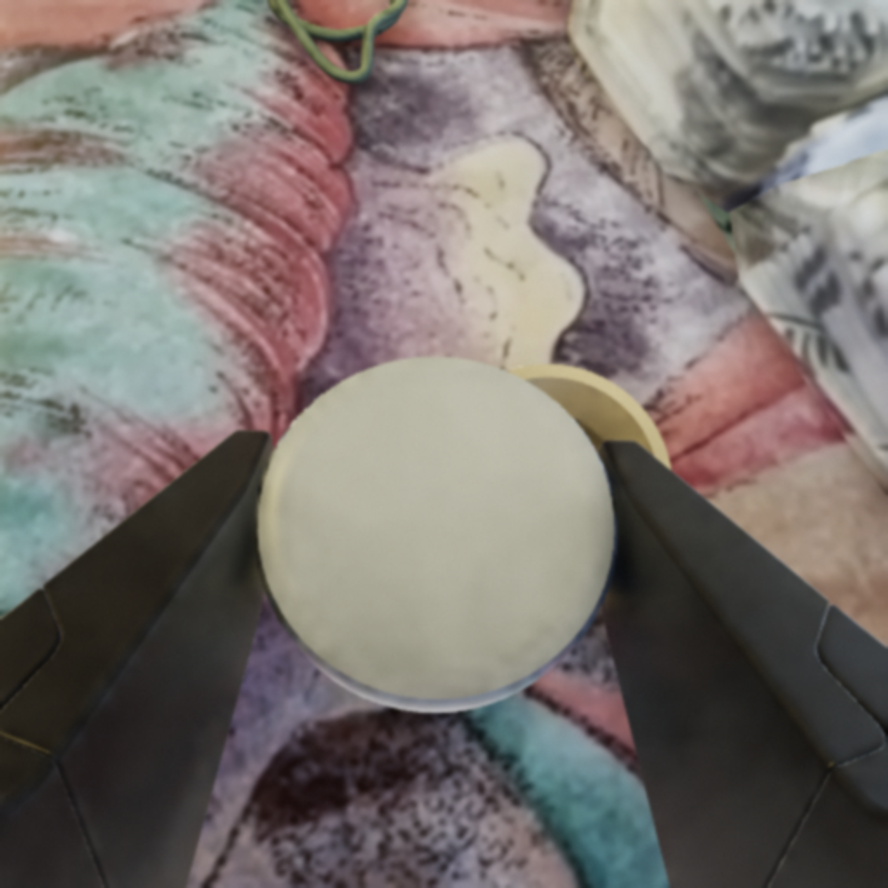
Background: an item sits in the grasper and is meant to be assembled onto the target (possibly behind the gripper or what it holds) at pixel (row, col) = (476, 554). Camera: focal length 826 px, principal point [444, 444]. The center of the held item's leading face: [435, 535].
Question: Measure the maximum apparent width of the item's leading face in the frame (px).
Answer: 340

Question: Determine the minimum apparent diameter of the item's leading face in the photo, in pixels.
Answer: 328

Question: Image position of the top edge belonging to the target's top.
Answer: [550, 363]

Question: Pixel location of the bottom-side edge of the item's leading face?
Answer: [435, 713]

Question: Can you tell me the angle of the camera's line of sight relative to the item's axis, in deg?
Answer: 16.2

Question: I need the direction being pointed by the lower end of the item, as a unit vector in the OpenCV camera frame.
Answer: [-0.04, 0.38, 0.92]

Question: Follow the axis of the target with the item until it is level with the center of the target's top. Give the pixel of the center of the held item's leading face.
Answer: [427, 554]

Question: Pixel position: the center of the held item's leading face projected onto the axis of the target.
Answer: [581, 446]

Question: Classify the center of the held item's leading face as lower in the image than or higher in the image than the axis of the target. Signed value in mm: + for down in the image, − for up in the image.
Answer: 11.0

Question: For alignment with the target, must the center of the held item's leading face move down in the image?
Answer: No

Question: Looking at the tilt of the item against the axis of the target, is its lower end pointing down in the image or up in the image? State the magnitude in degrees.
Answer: 6.9° down
